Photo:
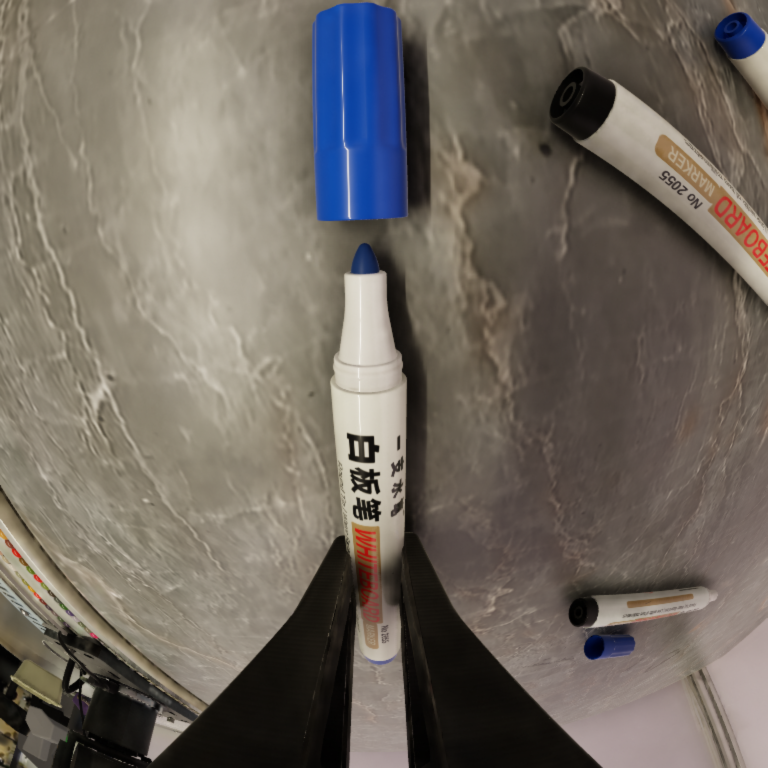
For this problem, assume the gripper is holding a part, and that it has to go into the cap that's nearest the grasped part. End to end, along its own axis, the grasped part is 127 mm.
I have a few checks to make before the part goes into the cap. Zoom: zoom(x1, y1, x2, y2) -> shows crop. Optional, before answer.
zoom(270, 140, 490, 360)
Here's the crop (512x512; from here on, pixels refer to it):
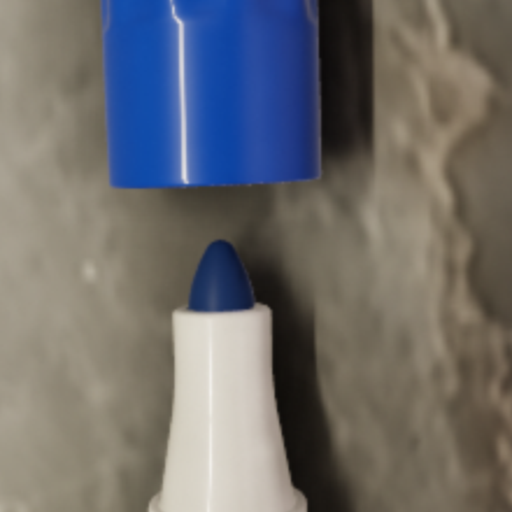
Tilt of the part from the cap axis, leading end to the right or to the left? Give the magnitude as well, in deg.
right, 1°
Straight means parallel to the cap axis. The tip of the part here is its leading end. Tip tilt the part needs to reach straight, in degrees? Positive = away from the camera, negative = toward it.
-4°
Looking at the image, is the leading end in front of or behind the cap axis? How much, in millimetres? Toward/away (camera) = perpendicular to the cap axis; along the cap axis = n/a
Unclear from this view: somewhere between 0.0 mm and 14.0 mm behind. A closer look or another angle would help.
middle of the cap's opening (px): (215, 180)
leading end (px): (220, 239)
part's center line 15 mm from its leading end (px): (225, 445)
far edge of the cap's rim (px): (215, 176)
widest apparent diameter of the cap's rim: 183 px
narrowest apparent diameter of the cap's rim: 9 px
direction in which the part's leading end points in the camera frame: [-0.01, -0.91, -0.41]
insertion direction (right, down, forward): [-0.03, -0.88, -0.47]
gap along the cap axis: 4.3 mm
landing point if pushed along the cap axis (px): (217, 179)
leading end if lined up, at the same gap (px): (217, 242)
